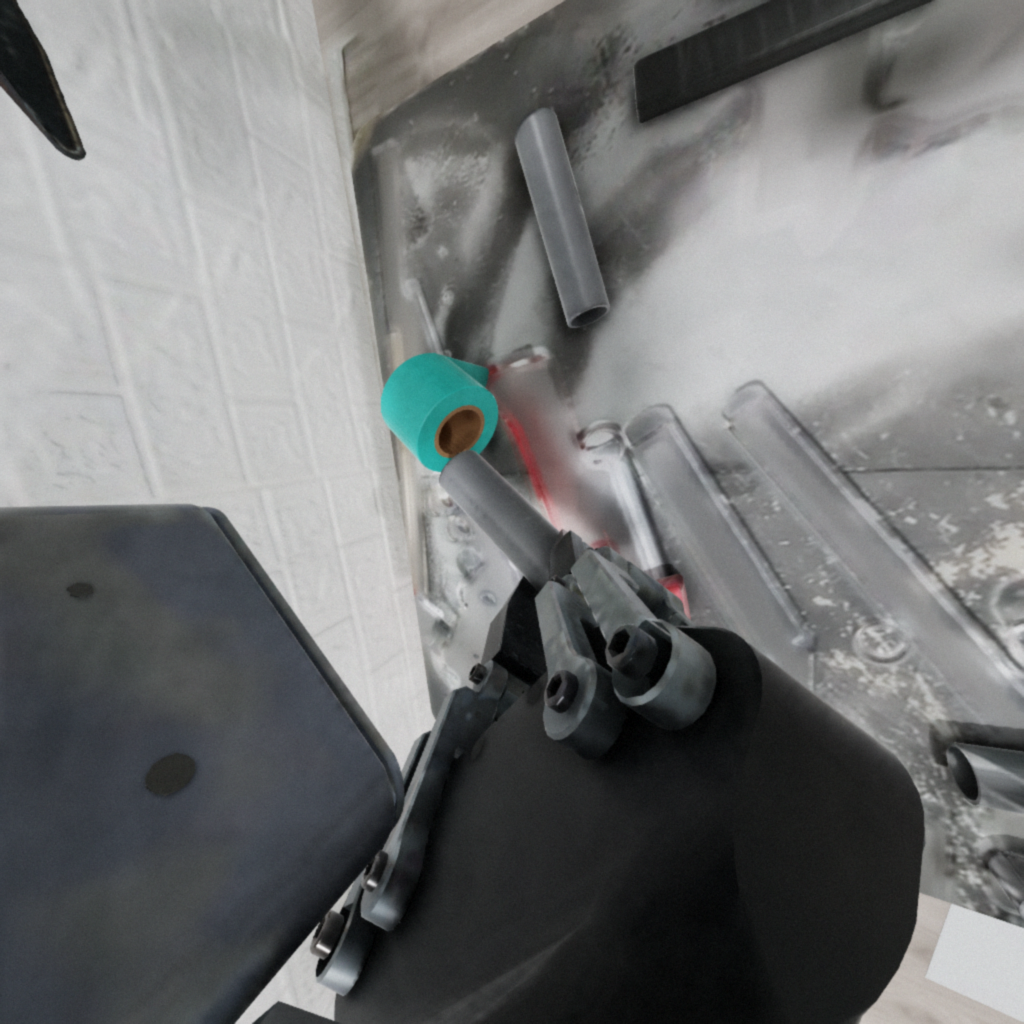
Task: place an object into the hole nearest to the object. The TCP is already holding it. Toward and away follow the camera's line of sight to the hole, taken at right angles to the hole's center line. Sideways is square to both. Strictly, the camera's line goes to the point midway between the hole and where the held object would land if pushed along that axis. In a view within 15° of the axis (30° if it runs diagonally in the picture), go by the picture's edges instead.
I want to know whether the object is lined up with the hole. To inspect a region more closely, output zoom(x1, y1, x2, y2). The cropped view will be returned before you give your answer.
zoom(360, 320, 610, 570)
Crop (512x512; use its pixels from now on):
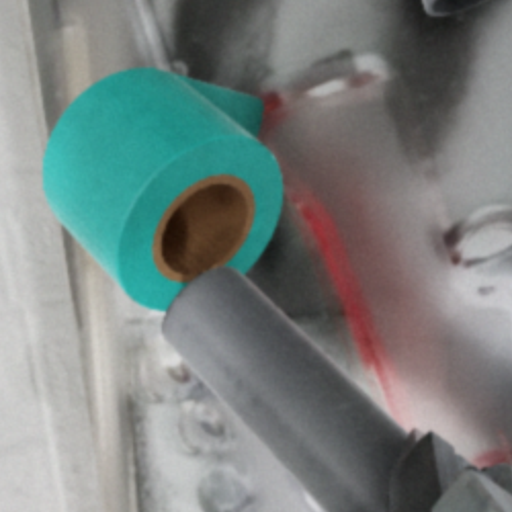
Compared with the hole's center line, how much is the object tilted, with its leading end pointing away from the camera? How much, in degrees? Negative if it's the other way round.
-4
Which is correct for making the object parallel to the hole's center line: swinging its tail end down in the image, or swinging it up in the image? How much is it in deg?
0°
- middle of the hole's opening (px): [205, 230]
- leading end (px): [204, 307]
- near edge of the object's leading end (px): [181, 288]
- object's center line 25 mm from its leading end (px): [271, 375]
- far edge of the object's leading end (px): [224, 324]
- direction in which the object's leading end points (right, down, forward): [-0.66, -0.66, 0.37]
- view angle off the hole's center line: 50°
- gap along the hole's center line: 13 mm
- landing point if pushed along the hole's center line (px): [173, 276]
